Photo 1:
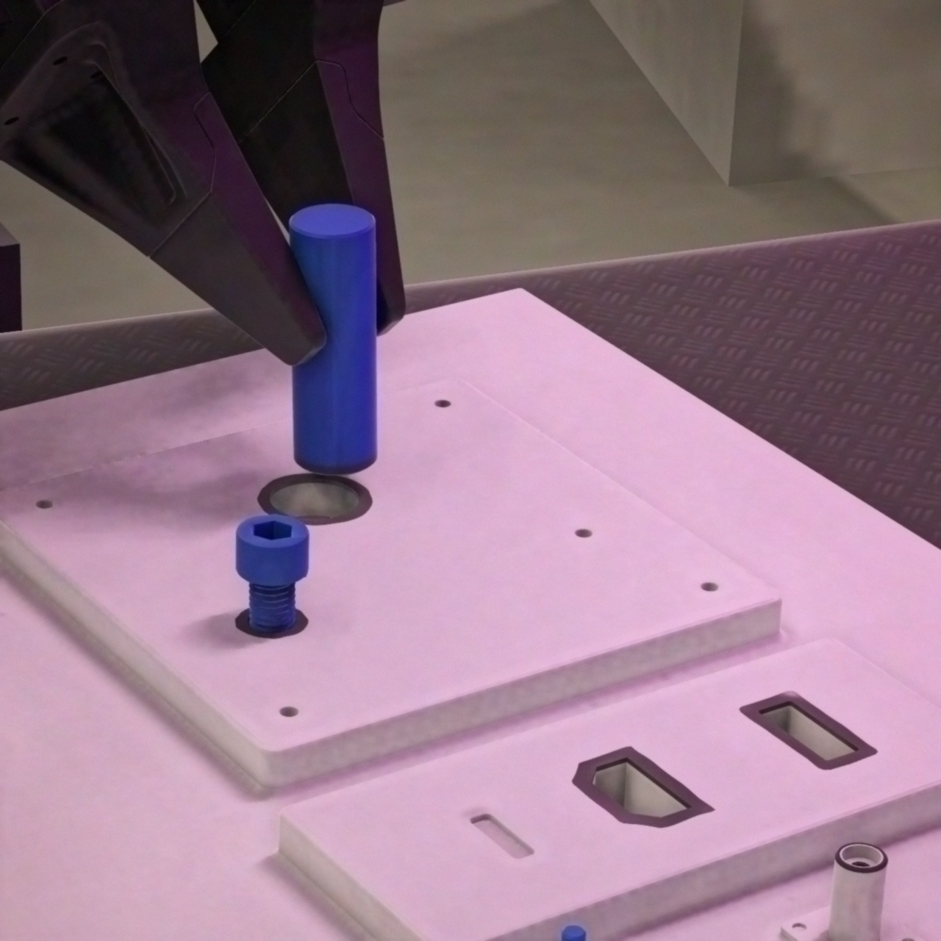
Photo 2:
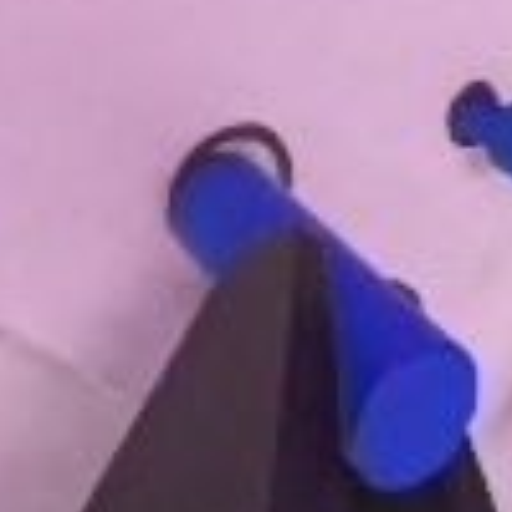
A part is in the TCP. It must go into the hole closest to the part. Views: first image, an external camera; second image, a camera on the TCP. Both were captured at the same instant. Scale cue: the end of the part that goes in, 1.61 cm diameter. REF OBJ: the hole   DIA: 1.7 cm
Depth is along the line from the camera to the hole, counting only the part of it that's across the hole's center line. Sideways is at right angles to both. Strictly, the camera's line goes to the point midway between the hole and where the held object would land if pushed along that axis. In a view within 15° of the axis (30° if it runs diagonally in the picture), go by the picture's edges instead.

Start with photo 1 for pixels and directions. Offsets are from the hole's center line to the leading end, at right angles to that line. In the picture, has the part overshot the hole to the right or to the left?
It has overshot to the right.

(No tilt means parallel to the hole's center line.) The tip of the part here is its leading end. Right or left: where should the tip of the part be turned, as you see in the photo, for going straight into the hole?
left

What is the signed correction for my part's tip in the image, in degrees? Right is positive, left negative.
-2°

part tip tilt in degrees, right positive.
2

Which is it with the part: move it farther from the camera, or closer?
Move it closer to the camera, 5.2 mm.

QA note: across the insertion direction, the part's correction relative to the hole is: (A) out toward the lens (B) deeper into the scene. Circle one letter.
A

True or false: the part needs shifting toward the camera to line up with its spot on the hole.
True
